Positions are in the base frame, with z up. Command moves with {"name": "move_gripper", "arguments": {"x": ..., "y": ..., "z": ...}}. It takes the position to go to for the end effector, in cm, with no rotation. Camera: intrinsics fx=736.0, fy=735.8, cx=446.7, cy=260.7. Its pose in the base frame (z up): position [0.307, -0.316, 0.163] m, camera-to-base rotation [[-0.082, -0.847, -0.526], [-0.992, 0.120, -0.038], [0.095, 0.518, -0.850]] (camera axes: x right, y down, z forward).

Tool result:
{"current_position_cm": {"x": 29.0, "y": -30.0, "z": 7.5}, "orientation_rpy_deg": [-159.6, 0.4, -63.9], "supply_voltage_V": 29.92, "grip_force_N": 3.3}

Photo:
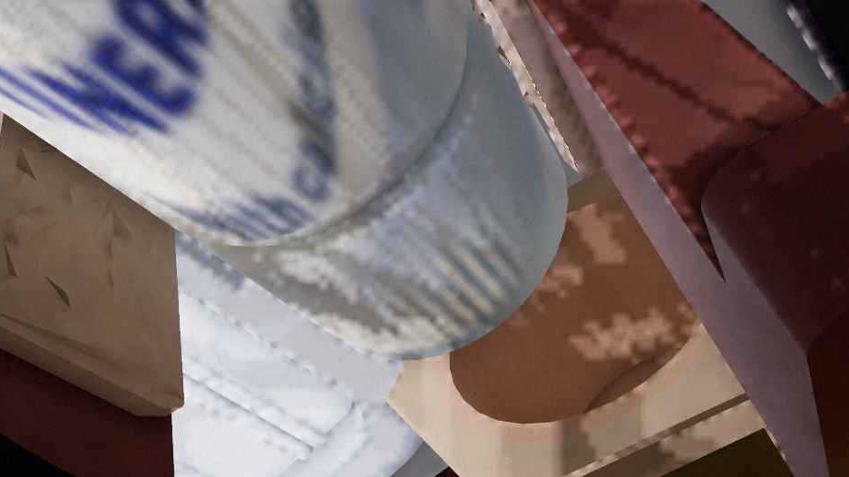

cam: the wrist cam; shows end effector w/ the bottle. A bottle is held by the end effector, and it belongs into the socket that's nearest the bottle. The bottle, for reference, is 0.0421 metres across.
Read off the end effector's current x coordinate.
29.0

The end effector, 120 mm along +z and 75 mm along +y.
{"name": "move_gripper", "arguments": {"x": 29.0, "y": -22.5, "z": 19.5}}

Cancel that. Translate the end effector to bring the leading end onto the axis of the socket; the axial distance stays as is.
{"name": "move_gripper", "arguments": {"x": 29.6, "y": -31.0, "z": 8.1}}
